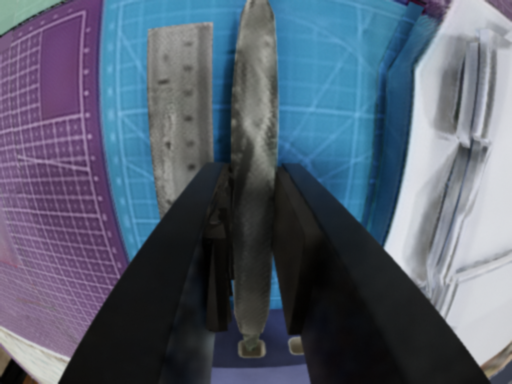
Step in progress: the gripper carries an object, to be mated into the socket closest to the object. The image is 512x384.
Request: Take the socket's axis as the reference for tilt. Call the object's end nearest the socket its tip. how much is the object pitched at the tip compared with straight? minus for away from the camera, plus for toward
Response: +7°
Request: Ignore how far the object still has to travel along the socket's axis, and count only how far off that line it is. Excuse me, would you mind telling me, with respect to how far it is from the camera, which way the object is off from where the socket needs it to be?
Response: Too near the camera
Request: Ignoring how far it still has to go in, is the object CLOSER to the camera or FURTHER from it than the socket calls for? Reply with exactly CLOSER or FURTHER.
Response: CLOSER
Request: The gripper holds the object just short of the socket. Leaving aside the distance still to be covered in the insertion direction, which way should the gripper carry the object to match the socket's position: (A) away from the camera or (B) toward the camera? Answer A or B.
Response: A
